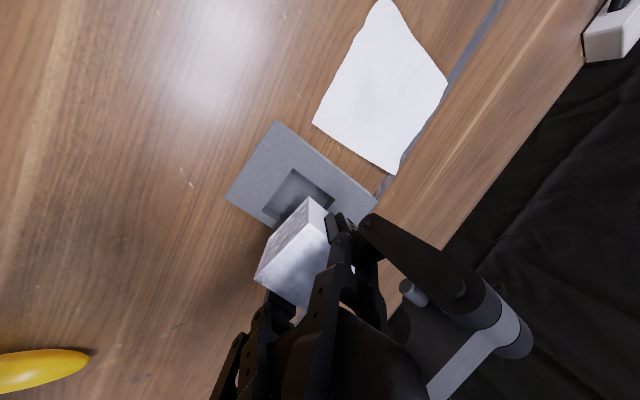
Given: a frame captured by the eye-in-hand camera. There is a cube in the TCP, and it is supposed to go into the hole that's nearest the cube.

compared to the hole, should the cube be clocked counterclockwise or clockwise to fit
counterclockwise

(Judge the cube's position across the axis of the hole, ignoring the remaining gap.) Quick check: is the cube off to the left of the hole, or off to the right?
It's off to the right.

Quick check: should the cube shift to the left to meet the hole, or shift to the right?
It should shift to the left.

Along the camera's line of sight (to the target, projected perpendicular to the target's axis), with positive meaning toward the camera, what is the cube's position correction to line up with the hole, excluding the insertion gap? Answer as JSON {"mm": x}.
{"mm": 15.3}
